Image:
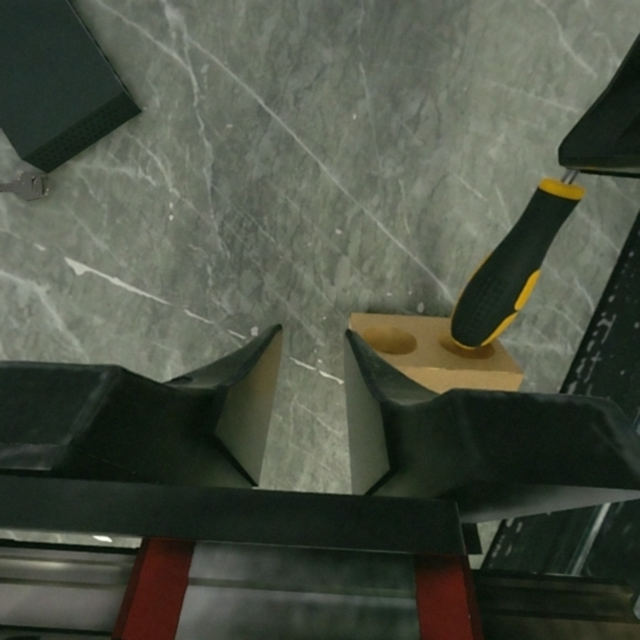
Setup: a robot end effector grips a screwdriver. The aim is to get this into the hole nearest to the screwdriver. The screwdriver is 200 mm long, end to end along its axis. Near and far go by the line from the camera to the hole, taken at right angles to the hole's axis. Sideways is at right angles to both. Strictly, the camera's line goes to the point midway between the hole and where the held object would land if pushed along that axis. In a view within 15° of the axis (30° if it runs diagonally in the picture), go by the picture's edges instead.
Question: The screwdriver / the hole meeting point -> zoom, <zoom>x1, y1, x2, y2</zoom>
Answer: <zoom>330, 130, 580, 380</zoom>
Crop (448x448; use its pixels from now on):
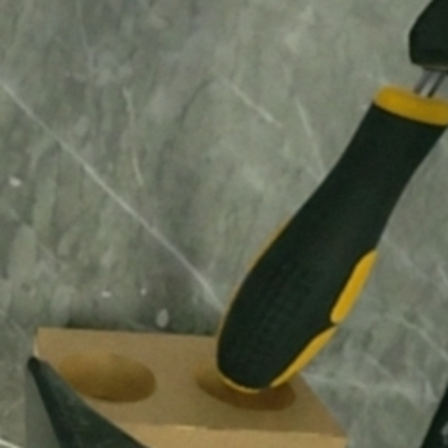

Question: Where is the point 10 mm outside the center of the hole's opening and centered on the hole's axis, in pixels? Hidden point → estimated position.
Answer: (249, 360)

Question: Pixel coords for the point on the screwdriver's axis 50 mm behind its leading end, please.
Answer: (312, 263)

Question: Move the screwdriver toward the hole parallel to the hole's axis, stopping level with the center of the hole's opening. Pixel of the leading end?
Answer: (237, 385)

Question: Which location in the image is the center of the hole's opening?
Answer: (242, 382)

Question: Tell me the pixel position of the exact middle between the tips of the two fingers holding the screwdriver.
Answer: (437, 82)

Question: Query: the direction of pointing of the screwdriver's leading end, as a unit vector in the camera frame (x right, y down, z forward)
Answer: [-0.17, 0.76, 0.63]

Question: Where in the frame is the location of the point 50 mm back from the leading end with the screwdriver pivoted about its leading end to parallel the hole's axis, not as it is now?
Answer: (281, 251)

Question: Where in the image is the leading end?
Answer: (239, 378)

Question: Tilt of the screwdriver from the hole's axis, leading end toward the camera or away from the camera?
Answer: Away

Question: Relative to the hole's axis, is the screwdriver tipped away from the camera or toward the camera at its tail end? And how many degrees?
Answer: Toward, 3°

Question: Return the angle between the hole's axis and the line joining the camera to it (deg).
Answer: 59°

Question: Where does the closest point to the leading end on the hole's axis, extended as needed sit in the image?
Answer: (244, 376)

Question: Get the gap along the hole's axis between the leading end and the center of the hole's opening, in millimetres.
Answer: 3.1 mm

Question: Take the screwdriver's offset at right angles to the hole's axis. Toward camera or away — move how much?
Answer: 2.5 mm away from the camera.

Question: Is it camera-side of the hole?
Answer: Yes.

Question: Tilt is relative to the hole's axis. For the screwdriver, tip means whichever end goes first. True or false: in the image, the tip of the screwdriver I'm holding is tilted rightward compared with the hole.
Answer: False

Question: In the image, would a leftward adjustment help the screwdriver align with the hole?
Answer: No

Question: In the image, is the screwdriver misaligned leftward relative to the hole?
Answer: Yes

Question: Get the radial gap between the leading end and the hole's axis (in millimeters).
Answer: 2.9 mm
